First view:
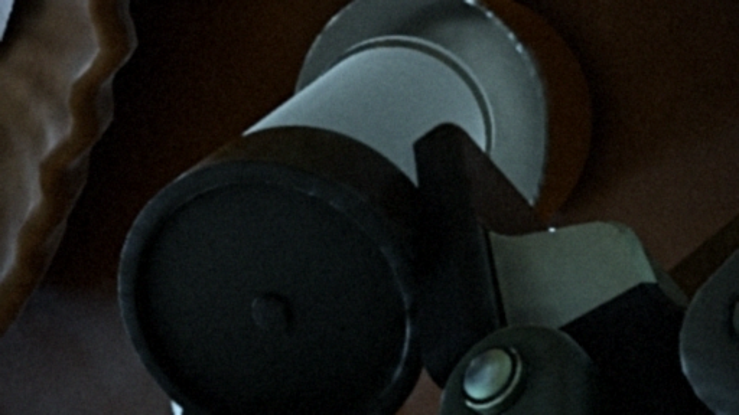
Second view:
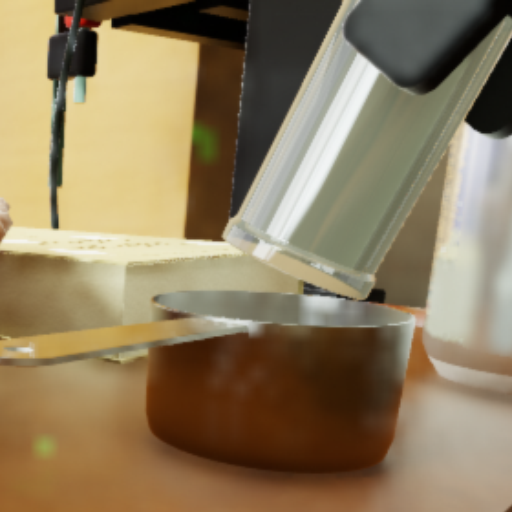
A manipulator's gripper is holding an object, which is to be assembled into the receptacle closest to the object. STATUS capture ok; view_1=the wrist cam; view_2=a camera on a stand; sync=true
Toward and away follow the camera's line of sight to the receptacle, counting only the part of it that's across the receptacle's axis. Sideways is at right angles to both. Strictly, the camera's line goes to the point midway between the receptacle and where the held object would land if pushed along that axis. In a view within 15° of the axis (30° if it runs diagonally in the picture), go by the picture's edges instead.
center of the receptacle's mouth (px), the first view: [408, 134]
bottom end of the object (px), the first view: [399, 130]
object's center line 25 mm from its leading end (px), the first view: [368, 174]
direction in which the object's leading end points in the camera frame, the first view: [0.22, -0.35, 0.91]
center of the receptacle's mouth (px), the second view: [276, 306]
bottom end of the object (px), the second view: [292, 266]
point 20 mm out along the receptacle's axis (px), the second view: [286, 214]
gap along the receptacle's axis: 9 mm
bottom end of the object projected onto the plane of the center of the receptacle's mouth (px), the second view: [287, 305]
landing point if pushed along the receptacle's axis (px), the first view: [422, 125]

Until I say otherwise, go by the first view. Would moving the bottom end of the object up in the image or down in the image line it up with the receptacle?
down

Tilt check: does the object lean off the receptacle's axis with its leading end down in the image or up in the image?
up

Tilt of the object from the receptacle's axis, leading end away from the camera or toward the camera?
away

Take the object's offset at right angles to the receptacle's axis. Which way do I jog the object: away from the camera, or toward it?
away

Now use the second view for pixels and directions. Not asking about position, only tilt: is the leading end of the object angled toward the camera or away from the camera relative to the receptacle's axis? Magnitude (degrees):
away, 2°

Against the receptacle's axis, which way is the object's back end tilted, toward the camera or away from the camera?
toward
